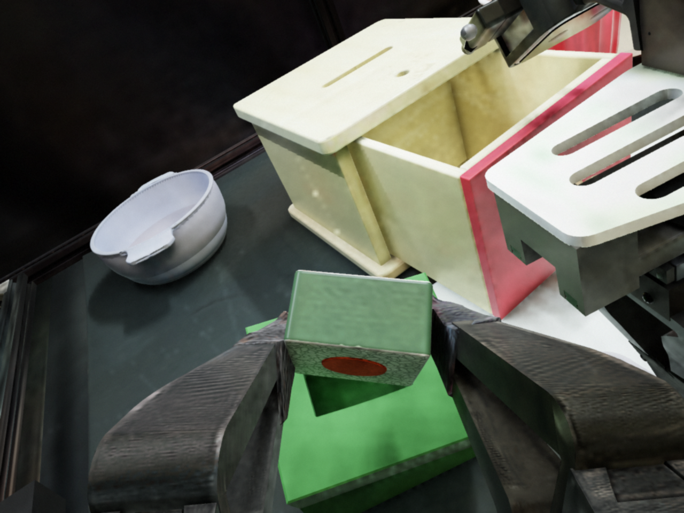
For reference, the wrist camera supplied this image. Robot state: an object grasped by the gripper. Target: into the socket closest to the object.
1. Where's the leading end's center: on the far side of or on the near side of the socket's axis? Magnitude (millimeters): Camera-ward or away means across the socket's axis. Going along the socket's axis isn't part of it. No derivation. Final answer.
near side, 0.3 mm

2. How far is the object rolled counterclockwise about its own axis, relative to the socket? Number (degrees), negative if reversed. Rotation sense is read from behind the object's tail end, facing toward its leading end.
-24.4

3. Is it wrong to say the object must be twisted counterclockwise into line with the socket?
No

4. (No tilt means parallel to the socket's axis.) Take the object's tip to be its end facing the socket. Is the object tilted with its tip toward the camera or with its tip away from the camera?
It's tilted 4.1° with its tip away from the camera.

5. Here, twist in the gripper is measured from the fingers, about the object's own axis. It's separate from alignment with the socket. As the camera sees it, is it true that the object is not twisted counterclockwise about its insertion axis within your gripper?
Yes

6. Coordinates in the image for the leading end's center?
(355, 347)

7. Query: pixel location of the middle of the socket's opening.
(356, 372)

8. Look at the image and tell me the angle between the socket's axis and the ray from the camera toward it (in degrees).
16.1°

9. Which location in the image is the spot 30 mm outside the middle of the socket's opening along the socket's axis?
(355, 346)

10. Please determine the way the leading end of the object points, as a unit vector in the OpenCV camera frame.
[0.01, 0.43, 0.90]

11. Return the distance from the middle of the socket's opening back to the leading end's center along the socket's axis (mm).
29.5 mm

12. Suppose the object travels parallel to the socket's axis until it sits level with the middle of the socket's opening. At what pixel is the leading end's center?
(356, 373)

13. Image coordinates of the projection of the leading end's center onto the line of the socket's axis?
(355, 346)
